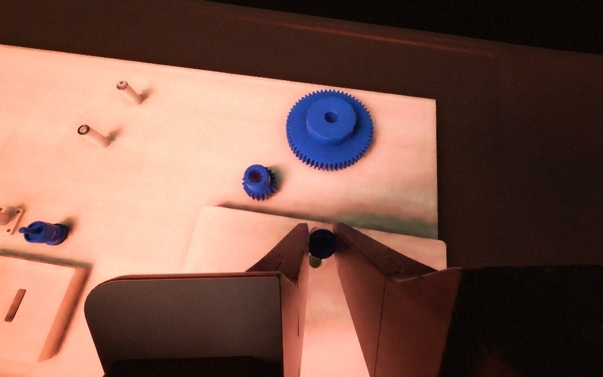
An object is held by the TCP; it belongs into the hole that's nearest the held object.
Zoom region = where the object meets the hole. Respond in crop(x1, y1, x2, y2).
crop(270, 190, 370, 290)
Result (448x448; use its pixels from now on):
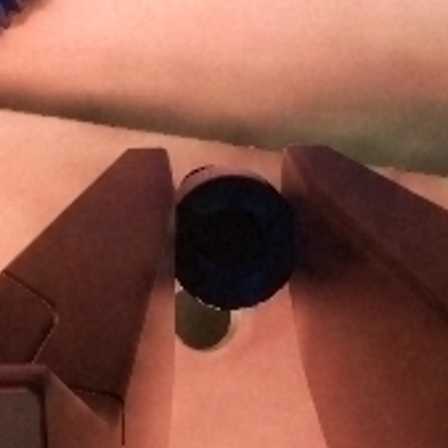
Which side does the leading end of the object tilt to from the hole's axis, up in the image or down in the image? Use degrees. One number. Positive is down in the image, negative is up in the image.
-15
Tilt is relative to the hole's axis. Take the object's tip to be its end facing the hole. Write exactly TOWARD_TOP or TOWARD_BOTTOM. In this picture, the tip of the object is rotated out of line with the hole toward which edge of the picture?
TOWARD_TOP
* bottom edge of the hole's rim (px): (205, 350)
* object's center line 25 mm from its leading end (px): (230, 237)
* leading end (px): (209, 199)
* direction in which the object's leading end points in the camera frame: [-0.02, 0.04, 1.00]
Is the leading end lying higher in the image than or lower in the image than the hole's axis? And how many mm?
higher, 12.6 mm
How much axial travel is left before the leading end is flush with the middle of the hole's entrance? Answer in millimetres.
Can't tell exactly from nearly end-on: about 9 to 24 mm. A look from the side would help.
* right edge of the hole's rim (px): (239, 313)
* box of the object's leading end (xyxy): [175, 164, 243, 234]
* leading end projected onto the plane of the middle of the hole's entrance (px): (201, 214)
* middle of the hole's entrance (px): (205, 313)
